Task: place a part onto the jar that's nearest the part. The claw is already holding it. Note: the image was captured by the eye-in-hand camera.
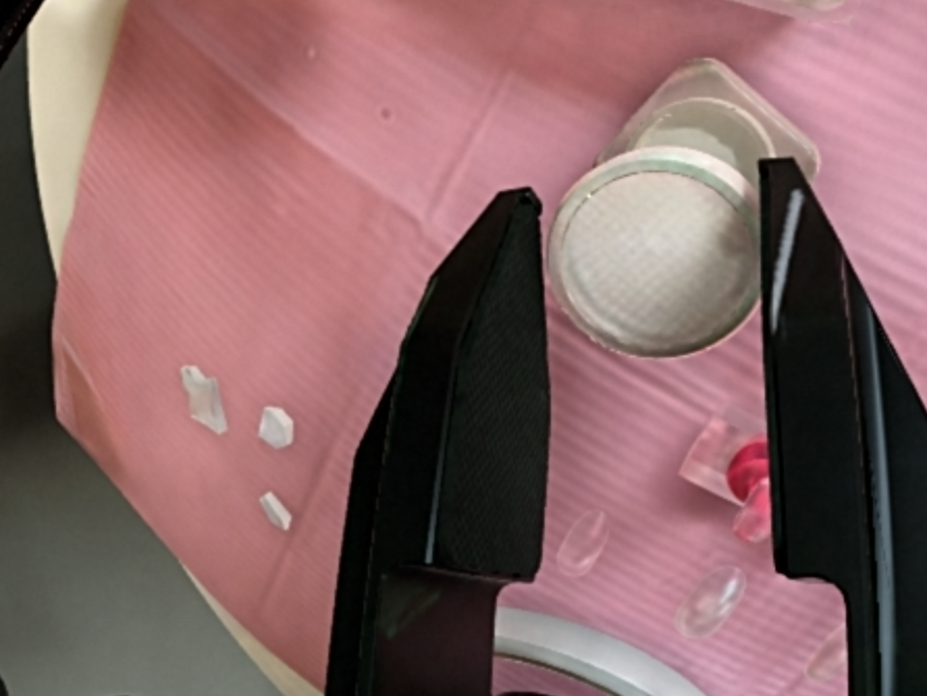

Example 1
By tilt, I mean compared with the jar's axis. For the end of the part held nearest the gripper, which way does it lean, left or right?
right
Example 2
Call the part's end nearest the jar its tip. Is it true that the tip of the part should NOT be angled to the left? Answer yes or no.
yes
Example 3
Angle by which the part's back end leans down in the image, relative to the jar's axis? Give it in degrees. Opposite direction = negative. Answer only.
2
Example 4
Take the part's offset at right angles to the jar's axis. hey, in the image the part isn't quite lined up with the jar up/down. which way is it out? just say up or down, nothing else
down
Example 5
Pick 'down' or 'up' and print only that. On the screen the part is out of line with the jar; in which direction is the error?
down
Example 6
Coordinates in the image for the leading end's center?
[663, 249]
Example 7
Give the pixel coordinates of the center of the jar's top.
[694, 174]
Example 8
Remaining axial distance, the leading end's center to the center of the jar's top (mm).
Hard to tell from nearly end-on: roughly 13 to 27 mm. A look from the side would help.
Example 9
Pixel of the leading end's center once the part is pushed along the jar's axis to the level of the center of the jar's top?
[692, 221]
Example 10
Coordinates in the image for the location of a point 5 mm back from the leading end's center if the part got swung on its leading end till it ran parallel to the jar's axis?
[654, 258]
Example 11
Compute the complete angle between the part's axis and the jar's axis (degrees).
6
